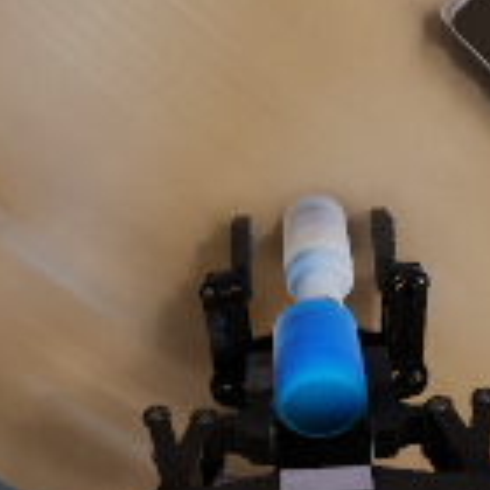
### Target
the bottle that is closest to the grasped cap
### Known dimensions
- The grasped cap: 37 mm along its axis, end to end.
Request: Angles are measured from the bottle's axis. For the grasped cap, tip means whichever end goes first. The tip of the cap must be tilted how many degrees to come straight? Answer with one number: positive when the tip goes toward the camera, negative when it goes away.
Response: +8.2°
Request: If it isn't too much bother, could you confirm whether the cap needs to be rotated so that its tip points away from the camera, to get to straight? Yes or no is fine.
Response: No
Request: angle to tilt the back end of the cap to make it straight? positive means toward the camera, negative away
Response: -8.2°
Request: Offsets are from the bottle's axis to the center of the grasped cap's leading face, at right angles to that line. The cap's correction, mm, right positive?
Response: 2.9 mm
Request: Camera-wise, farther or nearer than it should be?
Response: Nearer
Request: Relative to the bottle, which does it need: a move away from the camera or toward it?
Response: away
